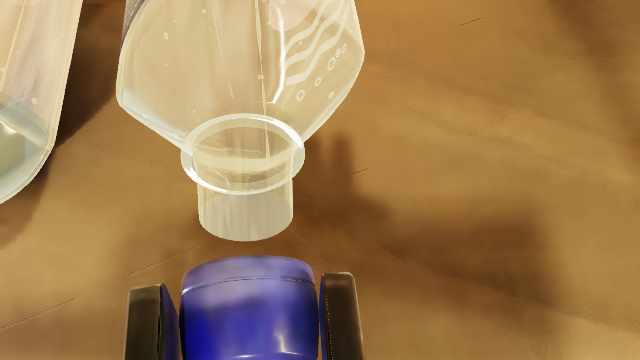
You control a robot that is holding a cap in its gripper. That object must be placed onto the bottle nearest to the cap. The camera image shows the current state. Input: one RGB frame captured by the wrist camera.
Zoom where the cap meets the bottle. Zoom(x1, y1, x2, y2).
zoom(140, 120, 380, 360)
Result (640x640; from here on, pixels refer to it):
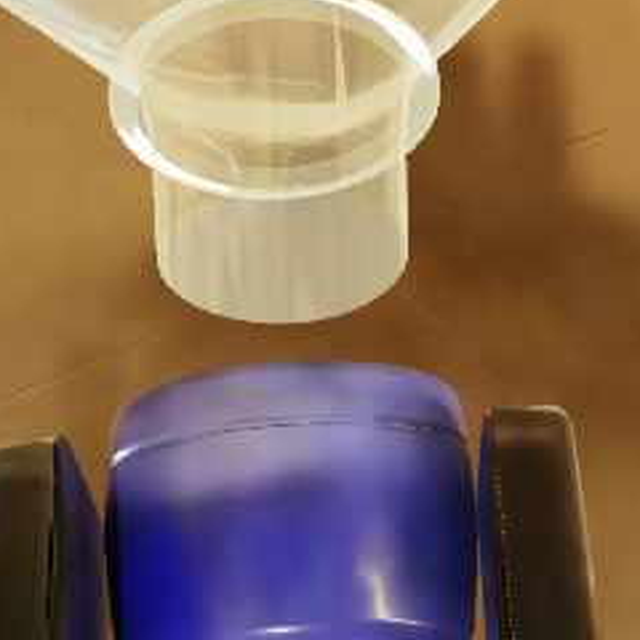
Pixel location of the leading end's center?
(288, 407)
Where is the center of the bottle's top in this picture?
(284, 258)
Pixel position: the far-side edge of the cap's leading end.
(290, 448)
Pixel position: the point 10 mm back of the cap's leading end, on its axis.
(293, 523)
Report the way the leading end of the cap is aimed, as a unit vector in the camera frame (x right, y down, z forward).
[-0.09, -0.92, 0.39]
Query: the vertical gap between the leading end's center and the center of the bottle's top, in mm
14.3
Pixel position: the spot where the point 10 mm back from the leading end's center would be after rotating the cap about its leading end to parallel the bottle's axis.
(292, 515)
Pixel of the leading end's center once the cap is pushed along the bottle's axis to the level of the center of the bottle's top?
(281, 269)
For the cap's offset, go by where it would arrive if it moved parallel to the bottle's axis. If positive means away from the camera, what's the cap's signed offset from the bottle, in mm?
+1.8 mm
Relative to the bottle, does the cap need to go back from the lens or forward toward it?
Forward toward the lens, 1.8 mm.
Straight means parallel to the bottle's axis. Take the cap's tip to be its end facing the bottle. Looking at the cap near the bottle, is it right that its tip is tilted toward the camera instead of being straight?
Yes
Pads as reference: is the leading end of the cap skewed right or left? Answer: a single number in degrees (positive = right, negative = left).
-1
